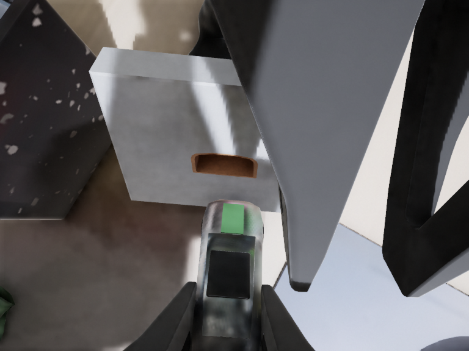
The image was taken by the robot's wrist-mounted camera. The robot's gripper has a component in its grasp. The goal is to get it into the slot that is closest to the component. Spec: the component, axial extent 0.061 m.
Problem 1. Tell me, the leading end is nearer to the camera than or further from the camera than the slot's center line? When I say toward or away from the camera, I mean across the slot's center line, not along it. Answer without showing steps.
further
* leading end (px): (234, 202)
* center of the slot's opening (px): (224, 165)
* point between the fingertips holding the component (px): (228, 297)
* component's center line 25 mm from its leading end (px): (231, 258)
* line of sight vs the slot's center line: 50 deg
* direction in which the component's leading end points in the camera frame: [0.05, -0.77, 0.64]
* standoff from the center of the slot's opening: 13.3 mm
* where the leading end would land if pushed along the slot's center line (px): (235, 177)
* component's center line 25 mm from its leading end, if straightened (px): (230, 259)
